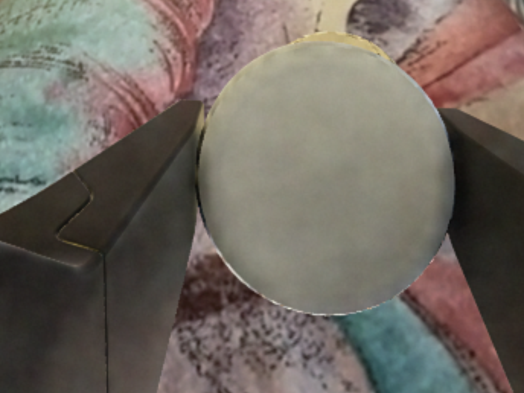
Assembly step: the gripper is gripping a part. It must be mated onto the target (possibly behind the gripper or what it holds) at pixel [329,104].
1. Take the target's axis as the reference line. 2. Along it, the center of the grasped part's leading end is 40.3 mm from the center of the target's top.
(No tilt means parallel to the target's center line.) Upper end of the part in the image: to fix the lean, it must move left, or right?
left
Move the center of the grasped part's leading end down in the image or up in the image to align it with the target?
up
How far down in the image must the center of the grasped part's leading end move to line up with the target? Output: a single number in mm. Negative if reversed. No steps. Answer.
-15.8
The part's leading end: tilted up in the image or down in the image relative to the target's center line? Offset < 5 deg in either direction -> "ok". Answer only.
up
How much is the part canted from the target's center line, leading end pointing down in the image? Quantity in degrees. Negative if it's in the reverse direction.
-15.3
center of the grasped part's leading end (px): (319, 164)
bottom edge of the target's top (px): (334, 183)
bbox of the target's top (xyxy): [258, 33, 404, 182]
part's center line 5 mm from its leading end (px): (323, 171)
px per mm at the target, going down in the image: 4.4
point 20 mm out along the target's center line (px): (322, 88)
